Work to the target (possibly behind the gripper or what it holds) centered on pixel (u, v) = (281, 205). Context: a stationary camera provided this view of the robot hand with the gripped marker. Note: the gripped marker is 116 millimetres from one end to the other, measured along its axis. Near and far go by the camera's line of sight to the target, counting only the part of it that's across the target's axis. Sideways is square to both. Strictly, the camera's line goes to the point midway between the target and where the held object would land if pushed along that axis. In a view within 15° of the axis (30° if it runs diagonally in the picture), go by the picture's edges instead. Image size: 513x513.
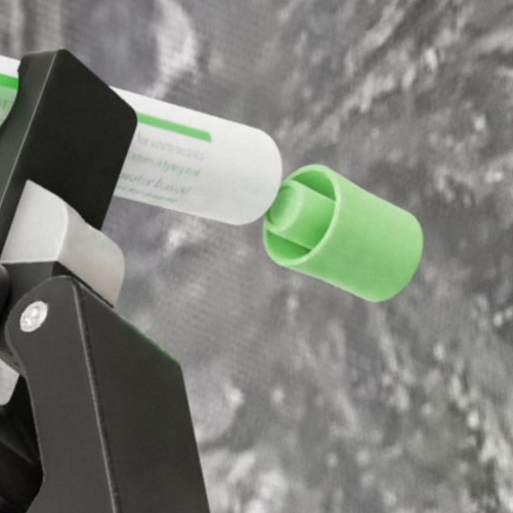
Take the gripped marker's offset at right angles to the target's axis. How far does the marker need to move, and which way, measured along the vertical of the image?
1.9 mm toward the bottom

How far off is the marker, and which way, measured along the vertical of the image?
1.9 mm toward the top

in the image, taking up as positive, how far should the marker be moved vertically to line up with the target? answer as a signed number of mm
-1.9 mm

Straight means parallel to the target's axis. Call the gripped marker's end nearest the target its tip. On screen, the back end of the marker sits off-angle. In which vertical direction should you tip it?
Up

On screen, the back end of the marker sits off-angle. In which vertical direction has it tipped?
Down

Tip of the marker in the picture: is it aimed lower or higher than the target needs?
higher

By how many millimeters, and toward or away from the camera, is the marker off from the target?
6.7 mm away from the camera.

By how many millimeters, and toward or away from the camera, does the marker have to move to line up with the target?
6.7 mm toward the camera.

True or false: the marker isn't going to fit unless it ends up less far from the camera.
True

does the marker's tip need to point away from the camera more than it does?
no
